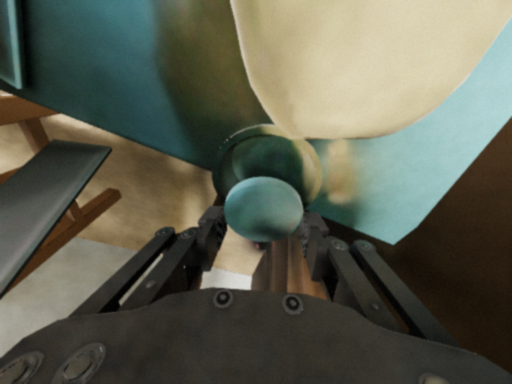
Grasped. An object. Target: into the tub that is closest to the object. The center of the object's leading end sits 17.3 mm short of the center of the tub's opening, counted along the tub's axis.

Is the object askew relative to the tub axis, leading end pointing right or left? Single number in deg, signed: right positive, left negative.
-1
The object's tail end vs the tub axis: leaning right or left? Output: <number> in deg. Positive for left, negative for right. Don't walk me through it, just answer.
-1
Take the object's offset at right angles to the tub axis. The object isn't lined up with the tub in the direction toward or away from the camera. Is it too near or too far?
Too far
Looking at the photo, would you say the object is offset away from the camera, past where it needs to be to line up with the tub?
Yes
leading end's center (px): [263, 205]
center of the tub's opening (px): [265, 183]
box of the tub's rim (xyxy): [218, 134, 315, 217]
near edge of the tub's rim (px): [269, 134]
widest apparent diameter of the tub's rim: 98 px
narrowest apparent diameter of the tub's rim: 83 px
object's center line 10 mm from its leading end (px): [262, 218]
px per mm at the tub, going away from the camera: 1.3
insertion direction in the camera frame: [0.09, -0.59, 0.80]
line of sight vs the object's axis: 43°
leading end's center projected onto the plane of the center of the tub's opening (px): [264, 189]
